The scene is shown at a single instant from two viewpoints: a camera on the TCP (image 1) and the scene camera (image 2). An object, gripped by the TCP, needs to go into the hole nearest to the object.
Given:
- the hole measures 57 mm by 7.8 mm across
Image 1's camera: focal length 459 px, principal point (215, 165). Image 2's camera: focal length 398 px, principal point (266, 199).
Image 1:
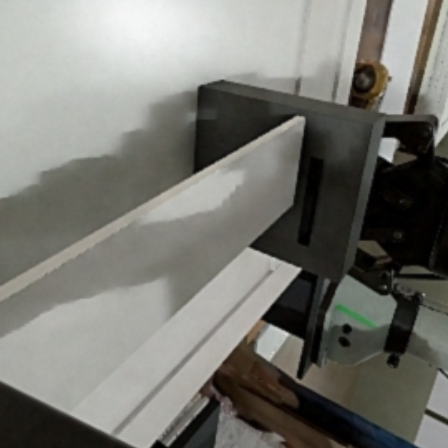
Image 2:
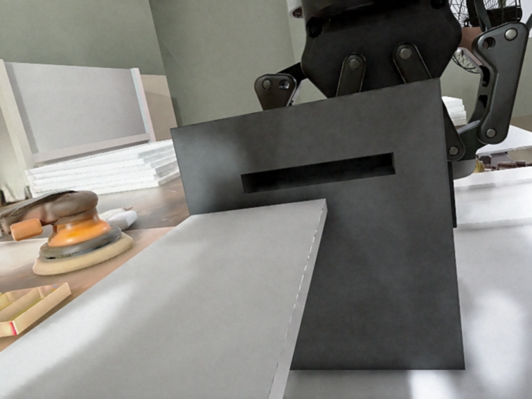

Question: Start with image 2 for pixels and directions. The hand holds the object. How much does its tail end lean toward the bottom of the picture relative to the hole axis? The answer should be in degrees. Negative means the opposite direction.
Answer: -1
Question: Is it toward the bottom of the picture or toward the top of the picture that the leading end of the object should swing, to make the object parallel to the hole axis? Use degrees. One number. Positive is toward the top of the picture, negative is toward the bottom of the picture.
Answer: +1
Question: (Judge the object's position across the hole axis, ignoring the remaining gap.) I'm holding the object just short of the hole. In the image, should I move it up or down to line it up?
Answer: up
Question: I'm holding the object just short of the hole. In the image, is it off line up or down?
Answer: down
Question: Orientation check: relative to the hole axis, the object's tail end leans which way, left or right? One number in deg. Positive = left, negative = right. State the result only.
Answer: -2
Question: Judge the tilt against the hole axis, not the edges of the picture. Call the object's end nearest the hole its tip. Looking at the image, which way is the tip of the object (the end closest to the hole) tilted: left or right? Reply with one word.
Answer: left
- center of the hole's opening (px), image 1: (309, 203)
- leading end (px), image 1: (295, 161)
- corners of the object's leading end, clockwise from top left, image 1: (297, 115), (305, 117), (293, 204), (285, 202)
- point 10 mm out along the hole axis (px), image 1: (303, 209)
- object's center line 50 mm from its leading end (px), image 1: (253, 193)
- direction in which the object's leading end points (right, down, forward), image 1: [0.54, -0.32, 0.78]
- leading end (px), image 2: (256, 213)
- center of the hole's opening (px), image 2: (314, 174)
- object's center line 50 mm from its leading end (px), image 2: (212, 264)
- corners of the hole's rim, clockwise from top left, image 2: (240, 174), (393, 152), (395, 174), (244, 193)
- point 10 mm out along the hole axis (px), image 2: (311, 179)
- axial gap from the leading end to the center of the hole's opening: 3.3 mm
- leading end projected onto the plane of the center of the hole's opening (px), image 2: (258, 211)
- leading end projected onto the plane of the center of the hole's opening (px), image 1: (297, 160)
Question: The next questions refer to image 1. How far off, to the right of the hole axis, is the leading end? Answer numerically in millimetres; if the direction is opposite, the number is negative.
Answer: -9.3
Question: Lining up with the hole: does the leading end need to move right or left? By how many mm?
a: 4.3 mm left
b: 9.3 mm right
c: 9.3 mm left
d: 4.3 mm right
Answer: b
